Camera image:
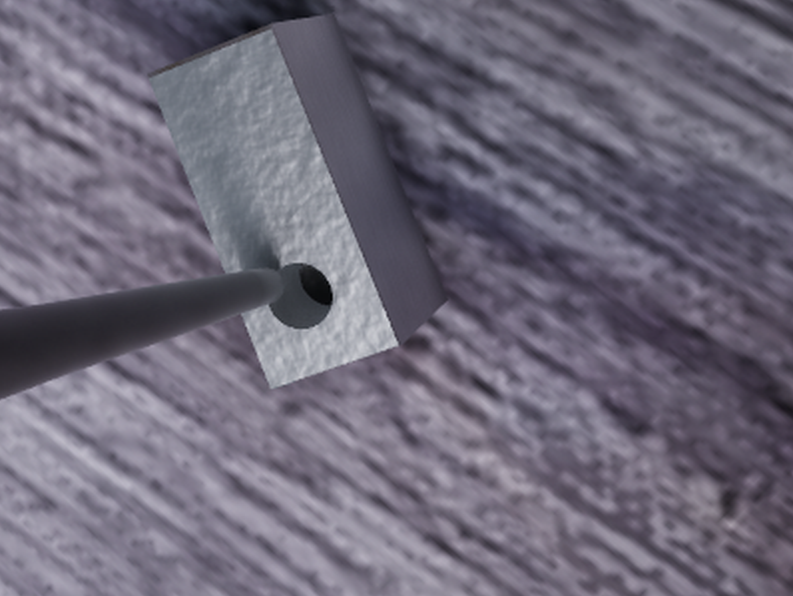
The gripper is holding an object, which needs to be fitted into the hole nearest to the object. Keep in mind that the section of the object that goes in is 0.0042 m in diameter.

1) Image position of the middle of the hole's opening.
x=299, y=296
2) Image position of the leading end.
x=268, y=285
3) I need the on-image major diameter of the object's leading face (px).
36
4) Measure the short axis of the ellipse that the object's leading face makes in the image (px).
35
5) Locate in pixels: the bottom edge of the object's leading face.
x=267, y=303
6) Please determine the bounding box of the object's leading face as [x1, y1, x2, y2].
[250, 267, 286, 303]
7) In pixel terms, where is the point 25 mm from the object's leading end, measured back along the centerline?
x=208, y=300
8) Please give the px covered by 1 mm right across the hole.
9.4
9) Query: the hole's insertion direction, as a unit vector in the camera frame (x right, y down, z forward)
[0.37, -0.03, 0.93]
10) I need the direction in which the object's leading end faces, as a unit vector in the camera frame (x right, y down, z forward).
[0.37, 0.05, 0.93]
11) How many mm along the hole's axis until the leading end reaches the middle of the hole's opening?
Hard to tell from nearly end-on: about 0 to 9 mm. A look from the side would settle it.
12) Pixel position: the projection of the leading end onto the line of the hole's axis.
x=298, y=297
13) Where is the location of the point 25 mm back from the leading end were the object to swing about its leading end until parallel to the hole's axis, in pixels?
x=209, y=322
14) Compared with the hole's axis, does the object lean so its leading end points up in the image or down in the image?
Down
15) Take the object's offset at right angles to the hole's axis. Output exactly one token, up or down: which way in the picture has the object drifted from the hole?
up
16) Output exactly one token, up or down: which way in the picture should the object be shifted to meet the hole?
down
